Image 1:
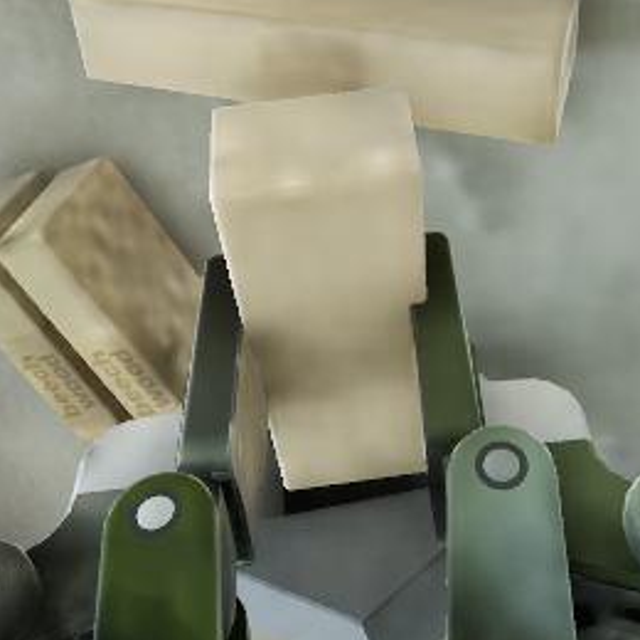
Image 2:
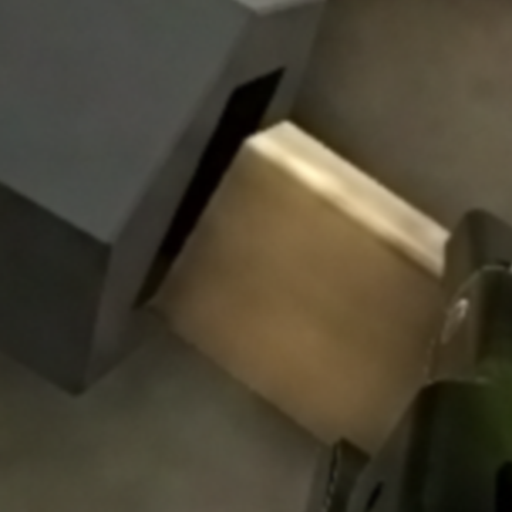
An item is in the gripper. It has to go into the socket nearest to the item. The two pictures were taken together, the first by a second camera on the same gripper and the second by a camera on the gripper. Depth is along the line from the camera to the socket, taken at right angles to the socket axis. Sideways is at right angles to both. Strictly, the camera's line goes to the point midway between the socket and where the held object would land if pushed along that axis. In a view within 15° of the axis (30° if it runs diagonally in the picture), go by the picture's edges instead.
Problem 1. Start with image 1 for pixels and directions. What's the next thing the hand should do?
Tilt the item's rear end 4 degrees to the left and 2 degrees further from the camera, pivoting on its leading end. Shift the item 2 mm to the left. Then push it straight in.
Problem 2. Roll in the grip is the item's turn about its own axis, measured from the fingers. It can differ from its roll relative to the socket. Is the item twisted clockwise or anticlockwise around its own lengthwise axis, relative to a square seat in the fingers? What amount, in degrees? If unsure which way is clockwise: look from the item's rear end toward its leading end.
Anticlockwise, 2 degrees
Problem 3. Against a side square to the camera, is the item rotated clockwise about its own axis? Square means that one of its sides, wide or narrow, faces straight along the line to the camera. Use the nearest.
Yes
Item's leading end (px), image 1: [355, 439]
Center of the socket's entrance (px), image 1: [344, 444]
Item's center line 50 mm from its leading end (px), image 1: [321, 265]
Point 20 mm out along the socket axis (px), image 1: [322, 384]
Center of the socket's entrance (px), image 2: [210, 185]
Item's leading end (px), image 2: [216, 212]
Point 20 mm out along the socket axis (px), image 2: [353, 266]
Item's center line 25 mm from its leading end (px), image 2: [388, 329]
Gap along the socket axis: 2 mm
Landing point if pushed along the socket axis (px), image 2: [201, 203]
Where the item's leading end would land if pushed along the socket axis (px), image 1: [357, 445]
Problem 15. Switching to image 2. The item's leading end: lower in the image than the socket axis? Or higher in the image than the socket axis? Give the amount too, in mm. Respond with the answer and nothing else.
Lower, 2 mm
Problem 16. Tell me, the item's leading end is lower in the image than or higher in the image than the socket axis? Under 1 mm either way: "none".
Lower
